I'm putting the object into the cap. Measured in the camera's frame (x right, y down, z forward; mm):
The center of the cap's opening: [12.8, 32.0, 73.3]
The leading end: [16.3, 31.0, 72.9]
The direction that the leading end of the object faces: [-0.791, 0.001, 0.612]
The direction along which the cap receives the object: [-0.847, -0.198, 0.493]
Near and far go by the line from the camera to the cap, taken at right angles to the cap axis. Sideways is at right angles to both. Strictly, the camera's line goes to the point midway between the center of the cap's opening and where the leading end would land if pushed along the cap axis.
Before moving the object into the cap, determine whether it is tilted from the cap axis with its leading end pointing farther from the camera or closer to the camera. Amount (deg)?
Farther, 12.0°
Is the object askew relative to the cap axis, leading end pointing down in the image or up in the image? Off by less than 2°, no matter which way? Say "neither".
Down
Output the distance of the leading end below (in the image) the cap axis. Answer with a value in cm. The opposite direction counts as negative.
-0.20
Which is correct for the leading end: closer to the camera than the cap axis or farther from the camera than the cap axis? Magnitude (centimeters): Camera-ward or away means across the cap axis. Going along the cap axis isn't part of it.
Farther, 0.05 cm
